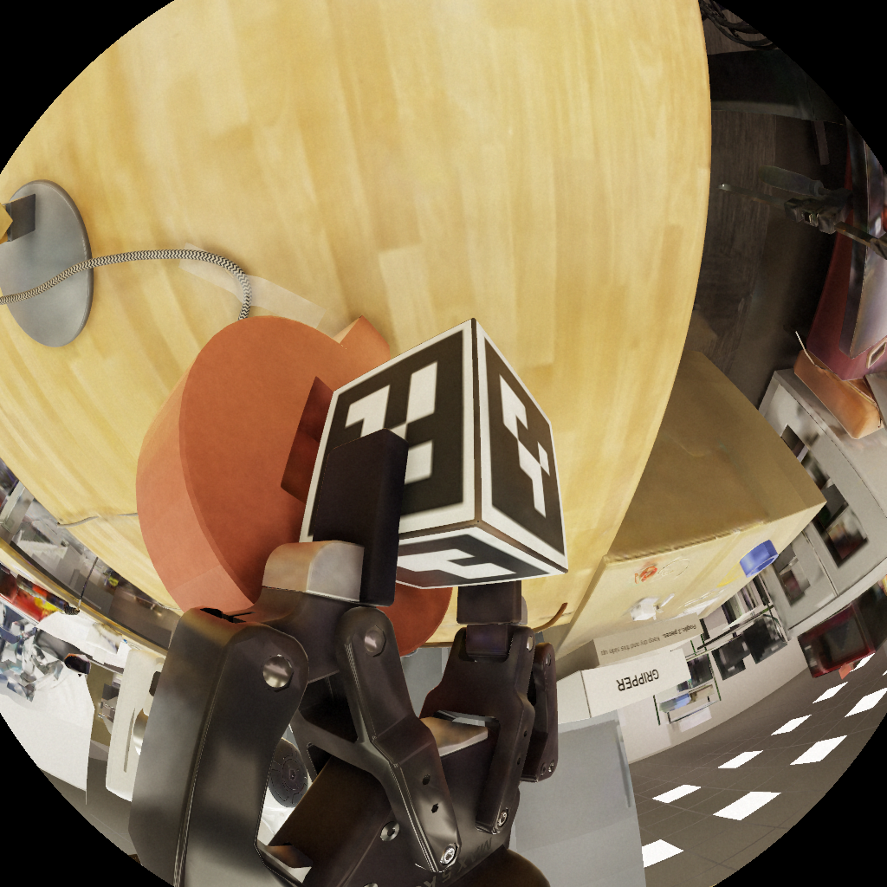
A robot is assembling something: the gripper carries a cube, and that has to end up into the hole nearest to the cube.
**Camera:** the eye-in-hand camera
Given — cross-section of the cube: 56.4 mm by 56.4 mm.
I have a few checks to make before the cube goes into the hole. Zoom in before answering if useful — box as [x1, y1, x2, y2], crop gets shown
[170, 300, 610, 740]
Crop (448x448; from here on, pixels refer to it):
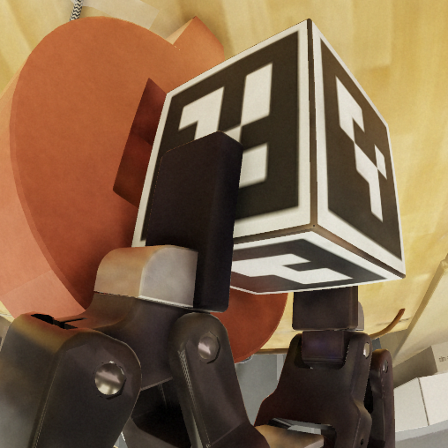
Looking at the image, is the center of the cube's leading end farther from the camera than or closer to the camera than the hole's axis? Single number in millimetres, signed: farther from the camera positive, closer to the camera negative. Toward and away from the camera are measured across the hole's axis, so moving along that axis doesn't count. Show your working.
Leading end at [211, 200], hole at [189, 170]
Gap along the axis ≈ 8.2 mm
Pushed straight in, it lands at [193, 208]
Its miss has a component of 14.5 px closer to the camera
Scale that way ≈ 1.54 px/mm
Offset = 14.5 / 1.54 = 9.4 mm
Final answer: -9.4
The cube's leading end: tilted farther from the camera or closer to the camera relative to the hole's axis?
farther
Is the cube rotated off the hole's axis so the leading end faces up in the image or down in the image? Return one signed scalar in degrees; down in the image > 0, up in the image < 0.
-8
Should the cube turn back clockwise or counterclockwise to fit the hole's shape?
clockwise
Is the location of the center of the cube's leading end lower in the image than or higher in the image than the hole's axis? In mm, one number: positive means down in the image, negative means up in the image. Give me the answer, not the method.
12.9
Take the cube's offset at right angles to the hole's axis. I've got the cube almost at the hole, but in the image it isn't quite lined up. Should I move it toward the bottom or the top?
top
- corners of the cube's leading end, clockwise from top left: [165, 92], [264, 163], [256, 295], [127, 256]
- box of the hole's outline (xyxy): [112, 76, 238, 269]
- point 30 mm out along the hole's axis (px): [253, 134]
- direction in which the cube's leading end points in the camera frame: [-0.82, 0.28, 0.50]
